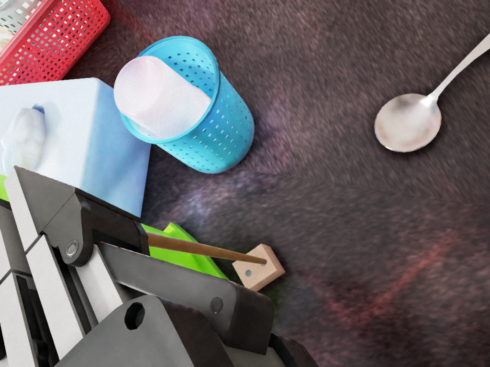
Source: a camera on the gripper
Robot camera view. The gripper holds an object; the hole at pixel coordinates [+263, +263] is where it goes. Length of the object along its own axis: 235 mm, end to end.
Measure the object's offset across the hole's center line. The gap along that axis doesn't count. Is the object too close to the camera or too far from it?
Too close

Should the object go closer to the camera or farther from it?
Farther

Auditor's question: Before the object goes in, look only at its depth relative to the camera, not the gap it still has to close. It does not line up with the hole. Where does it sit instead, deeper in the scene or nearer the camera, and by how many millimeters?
Nearer the camera, 8.3 mm
